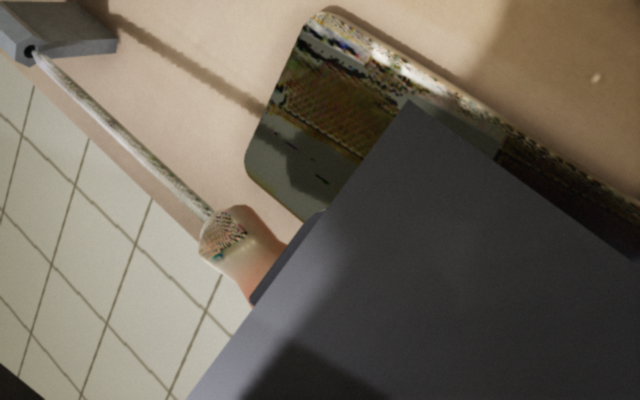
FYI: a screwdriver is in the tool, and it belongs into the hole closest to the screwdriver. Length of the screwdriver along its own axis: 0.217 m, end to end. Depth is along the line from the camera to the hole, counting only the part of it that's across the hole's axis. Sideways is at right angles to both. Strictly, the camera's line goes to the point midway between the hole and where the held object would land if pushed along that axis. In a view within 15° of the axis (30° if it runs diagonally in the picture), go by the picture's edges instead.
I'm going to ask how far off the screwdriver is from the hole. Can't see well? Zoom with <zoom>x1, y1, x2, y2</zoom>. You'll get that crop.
<zoom>0, 0, 100, 100</zoom>
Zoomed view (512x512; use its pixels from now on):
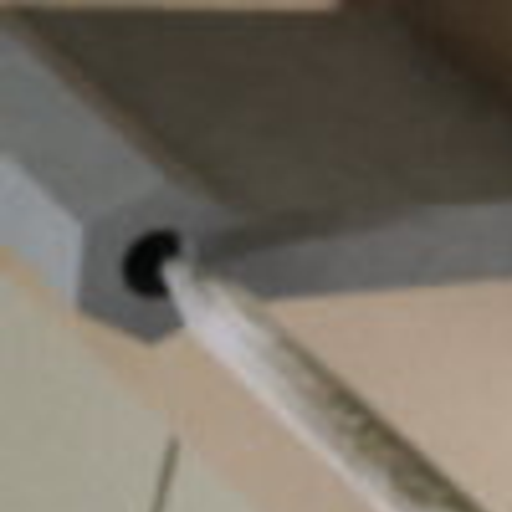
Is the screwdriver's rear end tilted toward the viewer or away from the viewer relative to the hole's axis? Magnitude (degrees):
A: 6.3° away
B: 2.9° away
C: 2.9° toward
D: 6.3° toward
D
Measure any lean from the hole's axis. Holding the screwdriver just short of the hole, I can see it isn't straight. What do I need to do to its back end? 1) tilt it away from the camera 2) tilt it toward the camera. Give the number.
1
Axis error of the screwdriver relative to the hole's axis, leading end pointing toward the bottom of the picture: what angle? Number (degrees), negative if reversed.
0.2
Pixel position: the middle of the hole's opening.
(158,264)
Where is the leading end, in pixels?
(172,268)
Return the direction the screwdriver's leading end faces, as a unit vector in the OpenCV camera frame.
[-0.69, -0.54, 0.48]
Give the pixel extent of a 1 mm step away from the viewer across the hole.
10.6
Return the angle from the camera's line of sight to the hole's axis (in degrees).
40.0°
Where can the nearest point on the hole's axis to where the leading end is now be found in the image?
(169,274)
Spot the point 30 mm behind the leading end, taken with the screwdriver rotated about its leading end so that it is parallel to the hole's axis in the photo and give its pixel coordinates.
(376,460)
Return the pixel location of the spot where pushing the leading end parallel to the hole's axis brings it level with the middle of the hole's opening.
(161,258)
